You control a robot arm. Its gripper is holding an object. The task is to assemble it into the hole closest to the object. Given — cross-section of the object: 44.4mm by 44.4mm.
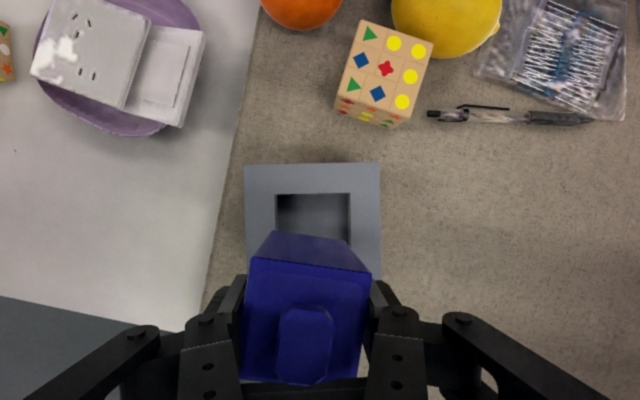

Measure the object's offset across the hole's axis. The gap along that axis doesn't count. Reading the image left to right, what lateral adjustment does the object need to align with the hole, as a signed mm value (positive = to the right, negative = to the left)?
+6.1 mm
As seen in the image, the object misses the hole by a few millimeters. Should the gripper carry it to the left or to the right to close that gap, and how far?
To the right, 6.1 mm
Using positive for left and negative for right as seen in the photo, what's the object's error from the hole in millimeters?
+6.1 mm
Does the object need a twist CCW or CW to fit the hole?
It needs a 10° twist CCW.
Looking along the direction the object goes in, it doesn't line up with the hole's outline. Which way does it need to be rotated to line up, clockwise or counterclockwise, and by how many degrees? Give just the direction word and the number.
counterclockwise 10
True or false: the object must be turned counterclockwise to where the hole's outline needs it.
True
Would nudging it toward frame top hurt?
No
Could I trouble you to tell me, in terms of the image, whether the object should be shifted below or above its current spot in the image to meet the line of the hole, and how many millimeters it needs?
Above, 21.1 mm
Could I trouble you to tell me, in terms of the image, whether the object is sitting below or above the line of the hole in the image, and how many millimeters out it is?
Below, 21.1 mm
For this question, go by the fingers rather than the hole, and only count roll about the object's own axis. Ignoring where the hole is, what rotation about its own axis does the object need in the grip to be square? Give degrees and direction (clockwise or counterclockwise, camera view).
10° counterclockwise
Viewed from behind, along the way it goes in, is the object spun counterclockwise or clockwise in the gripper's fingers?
clockwise
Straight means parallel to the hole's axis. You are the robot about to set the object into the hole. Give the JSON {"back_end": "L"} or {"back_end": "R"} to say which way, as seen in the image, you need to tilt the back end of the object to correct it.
{"back_end": "L"}
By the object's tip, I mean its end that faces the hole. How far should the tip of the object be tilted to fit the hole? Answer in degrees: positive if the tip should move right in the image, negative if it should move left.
+2°
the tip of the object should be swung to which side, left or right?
right
